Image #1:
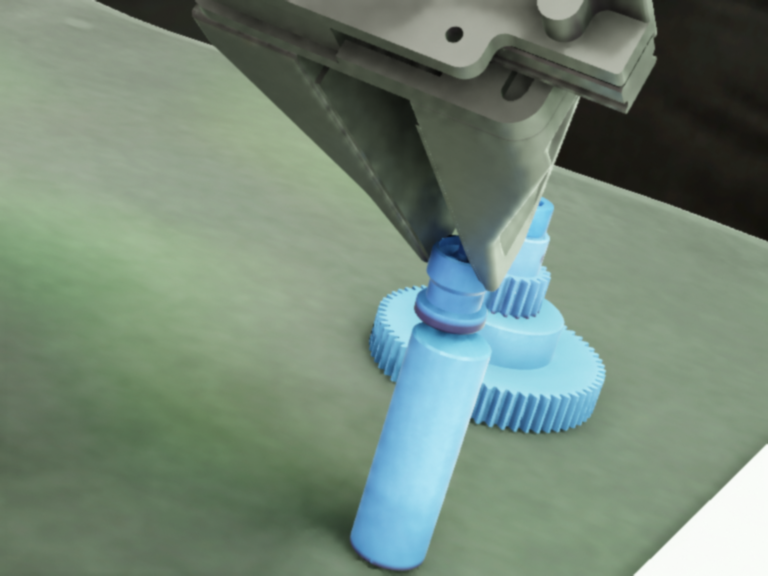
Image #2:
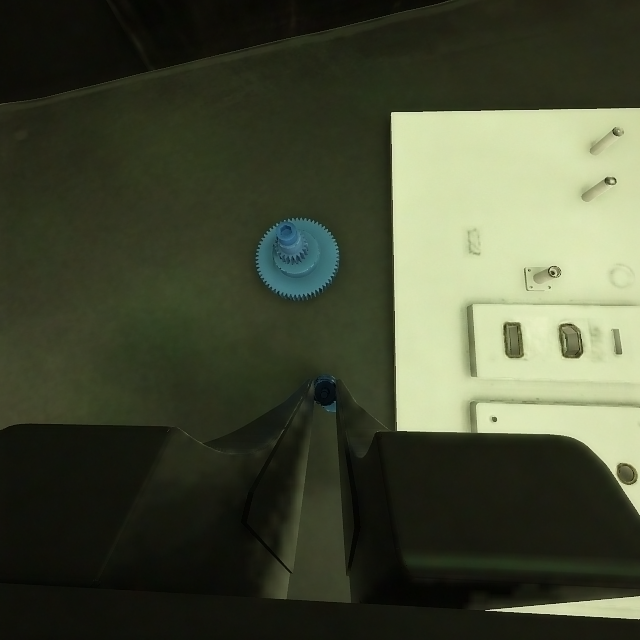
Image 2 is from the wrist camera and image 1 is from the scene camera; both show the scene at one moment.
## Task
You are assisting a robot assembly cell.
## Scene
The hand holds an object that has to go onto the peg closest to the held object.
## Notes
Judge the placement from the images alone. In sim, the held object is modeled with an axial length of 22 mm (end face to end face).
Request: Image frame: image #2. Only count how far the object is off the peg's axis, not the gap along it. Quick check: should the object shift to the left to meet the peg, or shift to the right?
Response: It should shift to the right.

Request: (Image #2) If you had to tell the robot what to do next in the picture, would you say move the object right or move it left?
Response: I'd say move it right.

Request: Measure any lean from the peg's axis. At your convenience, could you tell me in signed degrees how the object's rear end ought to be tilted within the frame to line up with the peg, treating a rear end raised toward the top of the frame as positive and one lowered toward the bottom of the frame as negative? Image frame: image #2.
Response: +4.4°

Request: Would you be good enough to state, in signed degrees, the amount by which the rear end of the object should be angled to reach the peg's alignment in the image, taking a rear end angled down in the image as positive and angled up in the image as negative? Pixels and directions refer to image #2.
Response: -4.4°

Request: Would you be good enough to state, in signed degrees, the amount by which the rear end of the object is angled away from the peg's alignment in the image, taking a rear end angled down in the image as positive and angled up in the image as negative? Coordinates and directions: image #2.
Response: +4.4°

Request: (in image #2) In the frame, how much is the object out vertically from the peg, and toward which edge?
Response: 5 mm, toward the top edge
